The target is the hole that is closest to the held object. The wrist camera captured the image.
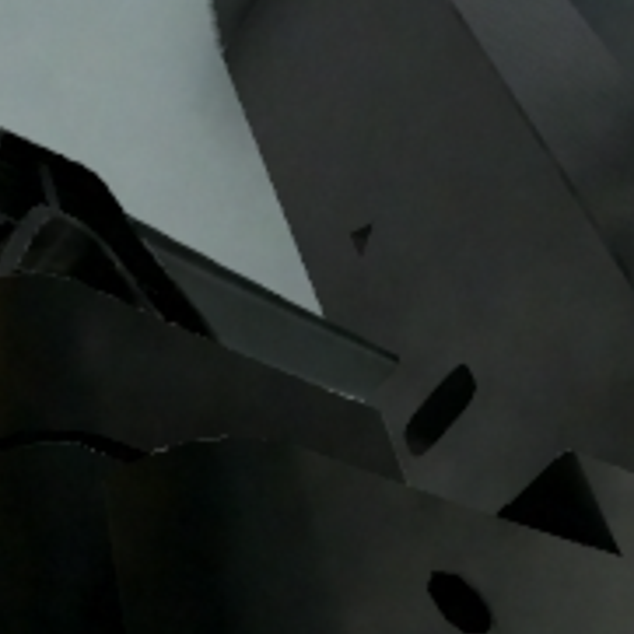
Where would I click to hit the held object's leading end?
[379, 378]

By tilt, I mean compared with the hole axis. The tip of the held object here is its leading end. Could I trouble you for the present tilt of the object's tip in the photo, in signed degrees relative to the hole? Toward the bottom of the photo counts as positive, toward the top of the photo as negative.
+5.3°

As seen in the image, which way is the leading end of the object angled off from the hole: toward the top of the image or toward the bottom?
bottom

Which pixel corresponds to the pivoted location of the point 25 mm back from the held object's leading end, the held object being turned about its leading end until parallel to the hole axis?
[193, 323]

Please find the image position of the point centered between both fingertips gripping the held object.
[4, 202]

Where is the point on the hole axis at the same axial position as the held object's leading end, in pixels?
[356, 389]

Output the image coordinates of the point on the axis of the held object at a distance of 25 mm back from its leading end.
[202, 303]

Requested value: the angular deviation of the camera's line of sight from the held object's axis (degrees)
53.0 degrees

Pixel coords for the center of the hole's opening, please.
[439, 411]

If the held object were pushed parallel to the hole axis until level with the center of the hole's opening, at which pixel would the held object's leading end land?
[462, 400]

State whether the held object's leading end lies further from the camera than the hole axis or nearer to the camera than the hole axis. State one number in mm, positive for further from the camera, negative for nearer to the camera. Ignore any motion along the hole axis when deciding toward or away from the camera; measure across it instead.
-3.6

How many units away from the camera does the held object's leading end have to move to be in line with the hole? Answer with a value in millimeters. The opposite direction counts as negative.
3.6

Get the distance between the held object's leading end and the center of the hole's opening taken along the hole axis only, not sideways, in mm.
12.6 mm
